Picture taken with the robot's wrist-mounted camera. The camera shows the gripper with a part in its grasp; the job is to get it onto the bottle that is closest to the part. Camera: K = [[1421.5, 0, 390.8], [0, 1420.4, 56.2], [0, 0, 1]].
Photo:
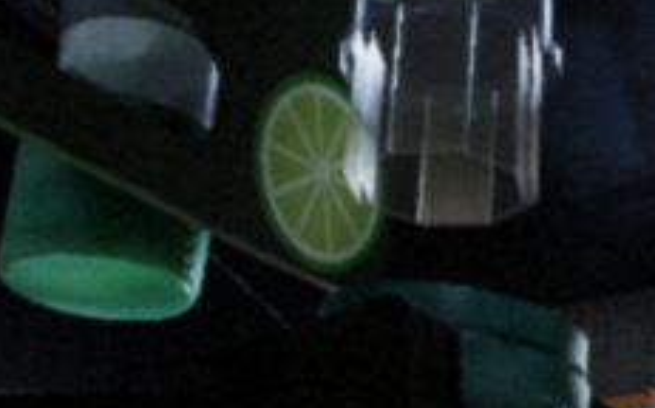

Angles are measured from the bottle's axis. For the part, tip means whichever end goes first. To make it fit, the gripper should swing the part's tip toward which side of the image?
Left
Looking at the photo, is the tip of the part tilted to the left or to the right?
To the right.
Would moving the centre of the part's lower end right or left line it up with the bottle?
Left
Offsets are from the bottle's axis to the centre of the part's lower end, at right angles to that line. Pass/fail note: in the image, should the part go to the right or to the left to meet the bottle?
To the left
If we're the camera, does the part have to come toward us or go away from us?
away from us
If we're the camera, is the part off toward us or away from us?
toward us
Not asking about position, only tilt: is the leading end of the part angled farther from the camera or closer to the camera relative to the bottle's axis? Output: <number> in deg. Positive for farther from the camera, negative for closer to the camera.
-2
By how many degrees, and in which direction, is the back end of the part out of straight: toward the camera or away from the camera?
2°, away from the camera
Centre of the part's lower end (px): (452, 327)
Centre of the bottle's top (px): (441, 188)
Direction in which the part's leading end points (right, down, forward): [0.15, -0.88, 0.46]
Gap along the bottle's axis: 0.0185 m
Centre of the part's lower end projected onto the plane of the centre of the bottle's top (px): (463, 148)
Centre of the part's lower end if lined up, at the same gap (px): (429, 359)
